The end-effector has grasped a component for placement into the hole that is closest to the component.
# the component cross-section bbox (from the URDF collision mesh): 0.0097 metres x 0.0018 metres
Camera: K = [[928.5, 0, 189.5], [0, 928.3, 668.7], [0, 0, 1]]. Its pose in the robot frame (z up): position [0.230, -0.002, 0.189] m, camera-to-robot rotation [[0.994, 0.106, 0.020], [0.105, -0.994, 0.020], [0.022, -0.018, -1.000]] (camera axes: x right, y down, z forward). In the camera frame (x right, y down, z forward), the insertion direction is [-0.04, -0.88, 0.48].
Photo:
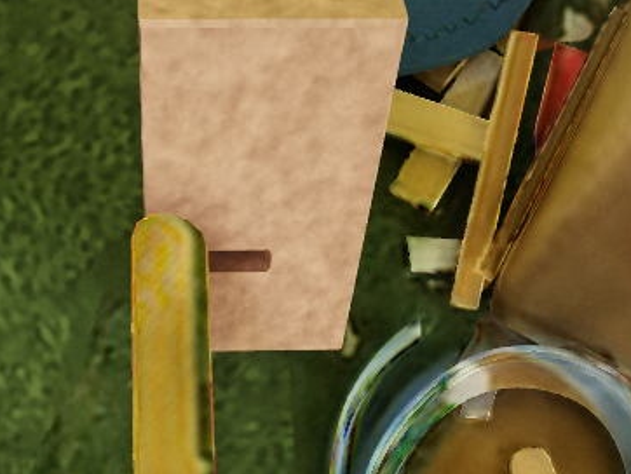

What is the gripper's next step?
Swing the component's rear end 16° towards the camera, pivoting on its leading end. Roll it 12° counterclockwise, as seen from its rear end. Move the component 7.6 mm right and 9.6 mm away from the camera. Then slide it straight in.
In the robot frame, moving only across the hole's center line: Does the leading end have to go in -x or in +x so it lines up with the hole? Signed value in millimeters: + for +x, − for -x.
8.8
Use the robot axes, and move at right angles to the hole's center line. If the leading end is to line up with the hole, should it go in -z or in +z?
-z
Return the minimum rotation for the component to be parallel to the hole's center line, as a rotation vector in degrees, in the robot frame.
[-16, -2, 0]
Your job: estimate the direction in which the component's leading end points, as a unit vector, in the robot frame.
[-0.13, 0.97, -0.21]
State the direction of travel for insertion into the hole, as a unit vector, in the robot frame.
[-0.12, 0.88, -0.47]
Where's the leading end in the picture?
(168, 216)
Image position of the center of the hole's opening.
(229, 261)
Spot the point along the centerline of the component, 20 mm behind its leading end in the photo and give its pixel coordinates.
(172, 357)
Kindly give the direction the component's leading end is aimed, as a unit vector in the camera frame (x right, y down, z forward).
[-0.03, -0.97, 0.23]
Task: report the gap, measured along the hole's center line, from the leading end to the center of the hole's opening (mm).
2.8
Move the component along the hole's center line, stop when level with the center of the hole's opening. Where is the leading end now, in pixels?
(167, 202)
